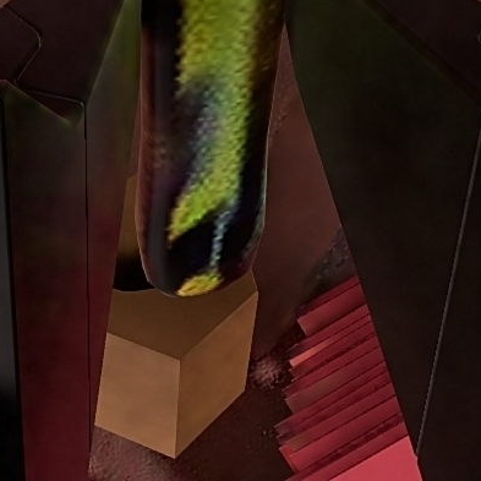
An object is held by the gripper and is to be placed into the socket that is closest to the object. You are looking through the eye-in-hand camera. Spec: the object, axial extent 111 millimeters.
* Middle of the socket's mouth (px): [157, 256]
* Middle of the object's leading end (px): [195, 282]
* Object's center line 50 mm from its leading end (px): [210, 49]
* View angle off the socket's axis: 31°
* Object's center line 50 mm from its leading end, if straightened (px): [209, 68]
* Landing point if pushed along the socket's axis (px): [191, 335]

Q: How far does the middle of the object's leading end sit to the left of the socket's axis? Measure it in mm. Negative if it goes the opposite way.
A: -7

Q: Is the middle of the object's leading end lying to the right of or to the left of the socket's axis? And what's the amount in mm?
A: Right, 7 mm

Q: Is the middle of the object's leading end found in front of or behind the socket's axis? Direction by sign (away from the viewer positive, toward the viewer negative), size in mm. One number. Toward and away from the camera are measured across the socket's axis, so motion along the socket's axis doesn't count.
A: -14

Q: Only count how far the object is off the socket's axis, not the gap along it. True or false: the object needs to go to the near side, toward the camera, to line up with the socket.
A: False

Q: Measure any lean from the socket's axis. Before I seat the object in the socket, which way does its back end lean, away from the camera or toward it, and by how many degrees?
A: Away from the camera, by 4 degrees.

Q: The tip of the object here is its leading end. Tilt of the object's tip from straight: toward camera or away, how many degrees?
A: Toward, 4°
